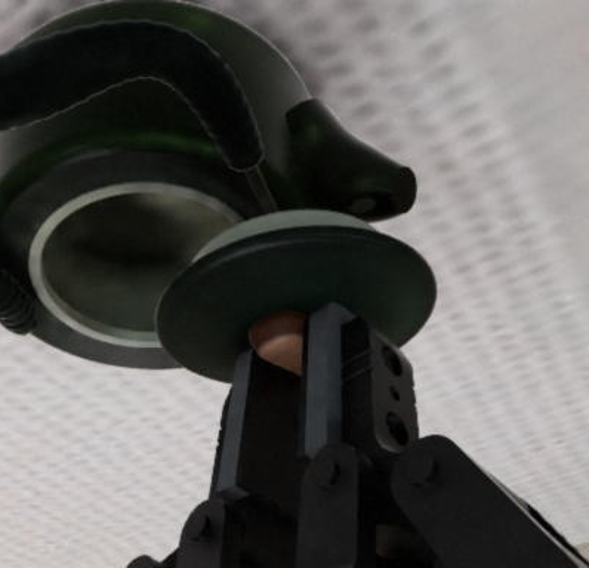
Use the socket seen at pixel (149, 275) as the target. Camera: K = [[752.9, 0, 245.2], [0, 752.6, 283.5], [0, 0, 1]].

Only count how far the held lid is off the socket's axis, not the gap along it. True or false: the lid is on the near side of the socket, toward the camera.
True

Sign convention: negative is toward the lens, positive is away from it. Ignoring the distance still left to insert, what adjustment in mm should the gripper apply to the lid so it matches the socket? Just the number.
13

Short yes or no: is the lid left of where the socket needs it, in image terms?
No

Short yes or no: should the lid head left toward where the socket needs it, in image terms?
Yes

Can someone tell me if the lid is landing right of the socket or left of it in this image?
It's landing right of it.

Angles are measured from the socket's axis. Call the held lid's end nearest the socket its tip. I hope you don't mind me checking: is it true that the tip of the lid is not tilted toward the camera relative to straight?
No

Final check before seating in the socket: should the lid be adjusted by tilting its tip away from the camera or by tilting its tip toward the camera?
It should be adjusted by tilting its tip 9° away from the camera.

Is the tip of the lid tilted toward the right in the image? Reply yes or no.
no

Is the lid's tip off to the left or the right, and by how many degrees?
The left, 2°
